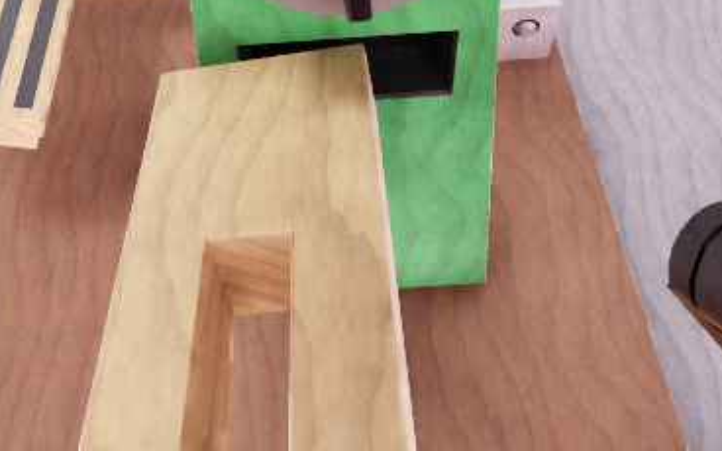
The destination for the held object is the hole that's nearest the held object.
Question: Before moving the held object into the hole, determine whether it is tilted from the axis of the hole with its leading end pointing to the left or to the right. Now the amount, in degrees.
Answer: Right, 1°
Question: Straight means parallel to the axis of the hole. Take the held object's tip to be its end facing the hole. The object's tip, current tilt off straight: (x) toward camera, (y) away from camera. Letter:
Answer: y
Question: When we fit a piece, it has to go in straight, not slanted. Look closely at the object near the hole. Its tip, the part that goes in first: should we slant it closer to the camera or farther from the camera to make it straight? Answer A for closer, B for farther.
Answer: A
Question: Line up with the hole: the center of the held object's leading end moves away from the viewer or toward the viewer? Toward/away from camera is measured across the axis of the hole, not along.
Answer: Toward
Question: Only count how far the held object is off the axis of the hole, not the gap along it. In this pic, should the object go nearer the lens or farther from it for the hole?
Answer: Nearer
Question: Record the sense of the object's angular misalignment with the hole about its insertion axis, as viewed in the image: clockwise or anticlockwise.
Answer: anticlockwise
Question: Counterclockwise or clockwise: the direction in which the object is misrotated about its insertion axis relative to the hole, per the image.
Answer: counterclockwise
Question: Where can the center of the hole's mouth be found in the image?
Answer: (349, 71)
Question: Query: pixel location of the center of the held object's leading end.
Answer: (270, 92)
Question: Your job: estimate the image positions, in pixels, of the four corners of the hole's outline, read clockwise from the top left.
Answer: (241, 47), (456, 32), (449, 93), (252, 106)
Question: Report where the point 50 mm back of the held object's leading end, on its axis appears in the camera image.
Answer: (257, 372)
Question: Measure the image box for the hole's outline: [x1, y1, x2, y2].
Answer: [241, 32, 456, 106]
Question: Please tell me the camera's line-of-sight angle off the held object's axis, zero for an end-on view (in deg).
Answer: 41°
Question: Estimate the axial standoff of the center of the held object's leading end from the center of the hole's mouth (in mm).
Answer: 2.2 mm
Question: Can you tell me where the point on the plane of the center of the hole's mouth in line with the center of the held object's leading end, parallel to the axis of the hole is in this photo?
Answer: (270, 81)
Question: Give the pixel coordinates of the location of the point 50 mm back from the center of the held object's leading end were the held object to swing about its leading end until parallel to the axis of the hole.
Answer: (274, 416)
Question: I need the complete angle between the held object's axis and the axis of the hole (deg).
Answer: 14°
